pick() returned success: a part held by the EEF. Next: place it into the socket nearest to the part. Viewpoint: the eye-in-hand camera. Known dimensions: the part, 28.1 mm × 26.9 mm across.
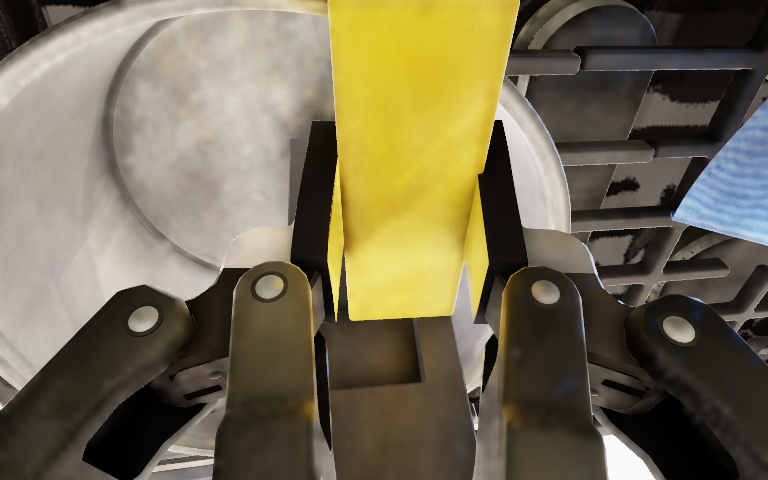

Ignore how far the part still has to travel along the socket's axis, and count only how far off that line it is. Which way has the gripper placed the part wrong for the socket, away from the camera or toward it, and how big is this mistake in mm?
Away from the camera, 8.1 mm.
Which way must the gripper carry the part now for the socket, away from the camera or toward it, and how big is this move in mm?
Toward the camera, 8.1 mm.
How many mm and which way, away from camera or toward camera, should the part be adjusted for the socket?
8.1 mm toward the camera.
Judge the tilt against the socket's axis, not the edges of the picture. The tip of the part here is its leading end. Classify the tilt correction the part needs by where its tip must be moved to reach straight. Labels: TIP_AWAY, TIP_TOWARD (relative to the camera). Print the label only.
TIP_AWAY
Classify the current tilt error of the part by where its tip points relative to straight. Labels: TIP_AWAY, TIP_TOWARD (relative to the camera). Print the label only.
TIP_TOWARD
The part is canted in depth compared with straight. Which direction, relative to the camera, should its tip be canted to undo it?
Away from the camera
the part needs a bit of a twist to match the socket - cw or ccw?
ccw
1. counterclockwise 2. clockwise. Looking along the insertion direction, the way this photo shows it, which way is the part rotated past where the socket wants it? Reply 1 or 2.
2
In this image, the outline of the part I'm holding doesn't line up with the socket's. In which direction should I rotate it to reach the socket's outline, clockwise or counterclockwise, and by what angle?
Counterclockwise, 1.6°.
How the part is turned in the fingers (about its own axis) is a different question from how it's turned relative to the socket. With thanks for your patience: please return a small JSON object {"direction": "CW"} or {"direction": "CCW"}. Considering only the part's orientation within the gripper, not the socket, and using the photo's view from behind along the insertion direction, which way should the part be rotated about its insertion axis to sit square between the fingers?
{"direction": "CW"}
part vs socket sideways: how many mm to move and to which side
8.5 mm, left
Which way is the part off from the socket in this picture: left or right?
right
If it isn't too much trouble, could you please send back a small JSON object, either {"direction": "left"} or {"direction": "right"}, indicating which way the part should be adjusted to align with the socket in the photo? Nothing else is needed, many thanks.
{"direction": "left"}
